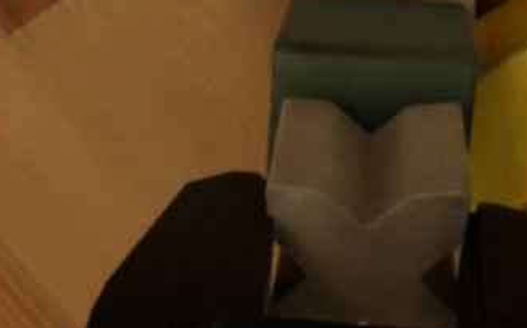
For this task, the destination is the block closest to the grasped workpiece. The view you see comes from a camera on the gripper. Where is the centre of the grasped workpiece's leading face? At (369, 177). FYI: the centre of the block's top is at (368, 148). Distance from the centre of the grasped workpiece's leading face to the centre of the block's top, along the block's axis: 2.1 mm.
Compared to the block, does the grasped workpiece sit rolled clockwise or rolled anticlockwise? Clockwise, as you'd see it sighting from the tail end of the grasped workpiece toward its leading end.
anticlockwise
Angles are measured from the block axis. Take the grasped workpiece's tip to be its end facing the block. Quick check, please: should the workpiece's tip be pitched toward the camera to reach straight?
No
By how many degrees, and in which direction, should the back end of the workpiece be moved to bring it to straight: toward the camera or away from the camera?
6°, toward the camera
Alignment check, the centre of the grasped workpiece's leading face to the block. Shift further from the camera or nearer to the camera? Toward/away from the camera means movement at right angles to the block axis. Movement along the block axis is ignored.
nearer
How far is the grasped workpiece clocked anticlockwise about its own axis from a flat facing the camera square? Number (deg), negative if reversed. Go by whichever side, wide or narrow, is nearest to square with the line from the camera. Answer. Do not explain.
0
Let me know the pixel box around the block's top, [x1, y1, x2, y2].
[261, 40, 482, 249]
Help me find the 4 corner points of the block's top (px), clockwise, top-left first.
(272, 40), (482, 57), (458, 249), (261, 234)
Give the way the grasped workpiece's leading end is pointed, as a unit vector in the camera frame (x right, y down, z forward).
[0.04, -0.44, 0.90]
